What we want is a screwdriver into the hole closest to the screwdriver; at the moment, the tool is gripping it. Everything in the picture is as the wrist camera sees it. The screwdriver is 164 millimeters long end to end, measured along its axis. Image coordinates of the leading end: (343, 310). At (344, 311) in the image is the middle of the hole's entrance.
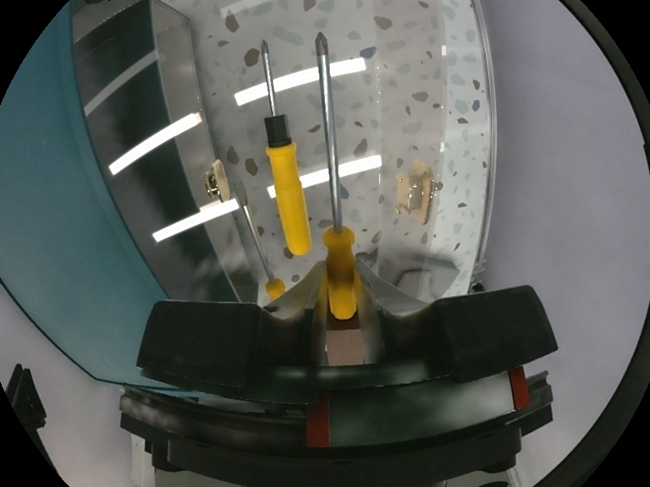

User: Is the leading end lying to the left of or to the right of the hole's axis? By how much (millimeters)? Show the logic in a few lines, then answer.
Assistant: Leading end at (343, 310), hole at (344, 311)
Gap along the axis ≈ 4.9 mm
Pushed straight in, it lands at (343, 314)
Its miss has a component of 0.3 px to the left
Scale that way ≈ 1.37 px/mm
Offset = 0.3 / 1.37 = 0.2 mm
Answer: 0.2 mm left
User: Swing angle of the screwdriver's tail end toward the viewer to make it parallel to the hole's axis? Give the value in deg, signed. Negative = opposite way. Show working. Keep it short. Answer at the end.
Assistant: If it were straight, the screwdriver would be seen about 38° from end-on
It's seen about 37° from end-on
Its tail end leans 38 - 37 = 1° toward the viewer, so its leading end points away from the viewer
Answer: -1
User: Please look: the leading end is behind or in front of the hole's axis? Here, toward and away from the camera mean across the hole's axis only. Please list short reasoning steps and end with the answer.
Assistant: Leading end at (343, 310), hole at (344, 311)
Gap along the axis ≈ 4.9 mm
Pushed straight in, it lands at (343, 314)
Its miss has a component of 3.0 px toward the viewer
Scale that way ≈ 1.08 px/mm
Offset = 3.0 / 1.08 = 2.8 mm
Answer: In front
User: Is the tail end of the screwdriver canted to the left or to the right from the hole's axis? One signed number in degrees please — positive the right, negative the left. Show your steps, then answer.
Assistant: Leading end at (343, 310)
50 mm back along its center line: (340, 257)
If it were straight, that would be at (341, 256)
The difference has a component of 1.8 px to the left
At about 1.75 px/mm, that's 1.8 / 1.75 = 1.0 mm
Its tail end leans asin(1.0 / 50) = 1° that way, so its leading end points to the right
Answer: -1
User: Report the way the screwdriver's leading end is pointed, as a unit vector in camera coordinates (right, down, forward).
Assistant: [0.09, 0.80, 0.60]
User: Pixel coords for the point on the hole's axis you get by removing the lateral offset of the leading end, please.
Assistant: (343, 307)
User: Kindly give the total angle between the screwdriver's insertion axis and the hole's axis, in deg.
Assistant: 1
